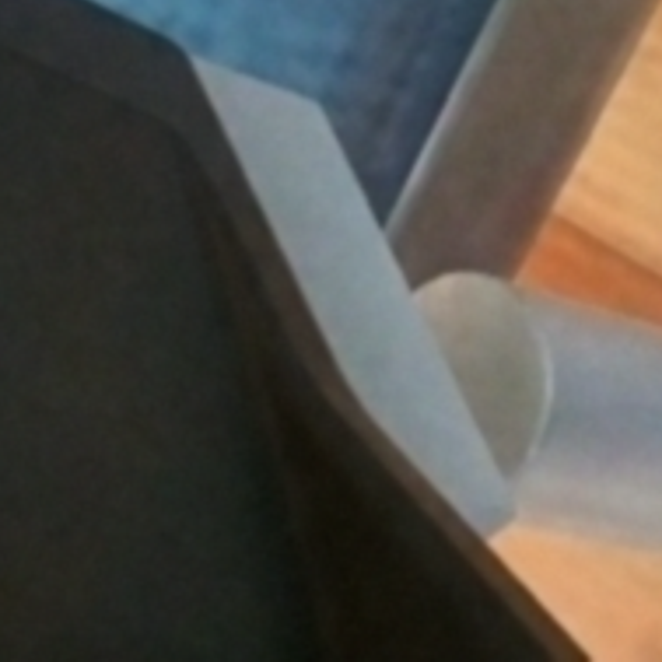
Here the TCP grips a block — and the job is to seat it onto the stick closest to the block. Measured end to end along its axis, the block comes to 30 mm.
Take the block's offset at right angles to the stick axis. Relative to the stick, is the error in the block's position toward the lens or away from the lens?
Toward the lens

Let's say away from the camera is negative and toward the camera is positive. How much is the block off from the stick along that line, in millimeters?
+3 mm

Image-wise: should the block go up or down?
Up

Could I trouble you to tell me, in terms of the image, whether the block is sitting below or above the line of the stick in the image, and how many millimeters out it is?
Below, 6 mm

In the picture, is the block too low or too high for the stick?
It's too low in the picture.
